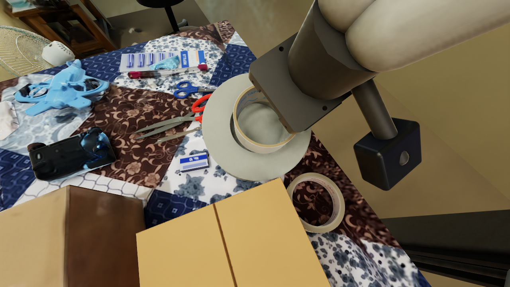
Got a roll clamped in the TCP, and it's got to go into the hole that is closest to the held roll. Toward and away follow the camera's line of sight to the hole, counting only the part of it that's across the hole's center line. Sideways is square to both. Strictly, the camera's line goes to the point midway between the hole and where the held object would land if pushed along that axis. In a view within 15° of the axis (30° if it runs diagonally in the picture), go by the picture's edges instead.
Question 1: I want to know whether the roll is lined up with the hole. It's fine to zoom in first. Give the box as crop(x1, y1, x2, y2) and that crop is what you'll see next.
crop(210, 40, 340, 170)
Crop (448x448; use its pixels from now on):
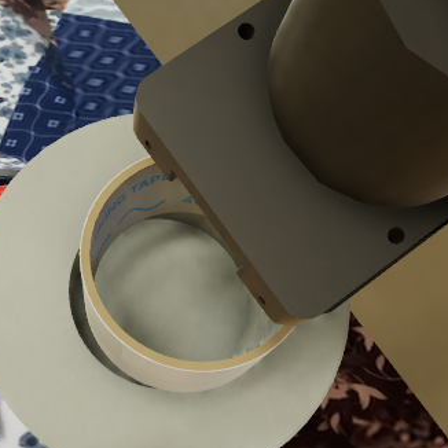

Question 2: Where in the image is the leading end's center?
(182, 295)

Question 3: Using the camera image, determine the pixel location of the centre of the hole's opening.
(167, 291)

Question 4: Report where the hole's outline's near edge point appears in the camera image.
(116, 375)

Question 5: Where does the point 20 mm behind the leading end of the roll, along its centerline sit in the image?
(189, 279)

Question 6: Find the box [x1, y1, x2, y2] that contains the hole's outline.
[68, 198, 262, 389]

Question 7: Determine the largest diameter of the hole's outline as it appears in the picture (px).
195 px

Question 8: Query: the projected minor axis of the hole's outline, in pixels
188 px

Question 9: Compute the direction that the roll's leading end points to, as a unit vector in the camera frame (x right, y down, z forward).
[-0.08, 0.21, 0.97]

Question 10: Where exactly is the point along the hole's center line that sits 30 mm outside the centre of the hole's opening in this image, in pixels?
(176, 274)

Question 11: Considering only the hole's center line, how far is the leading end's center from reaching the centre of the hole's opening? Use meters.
Unclear from nearly end-on: roughly 0.000 to 0.013 m. A look from the side would help.

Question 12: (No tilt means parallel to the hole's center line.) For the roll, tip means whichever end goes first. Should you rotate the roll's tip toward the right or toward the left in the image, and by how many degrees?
Toward the left, 4°

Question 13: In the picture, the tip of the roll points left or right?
right

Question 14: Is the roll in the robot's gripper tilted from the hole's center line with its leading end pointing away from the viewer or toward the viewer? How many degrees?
toward, 4°

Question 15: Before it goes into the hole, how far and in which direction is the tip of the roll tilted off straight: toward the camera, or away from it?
4° toward the camera

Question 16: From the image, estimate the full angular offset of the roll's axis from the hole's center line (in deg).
5°
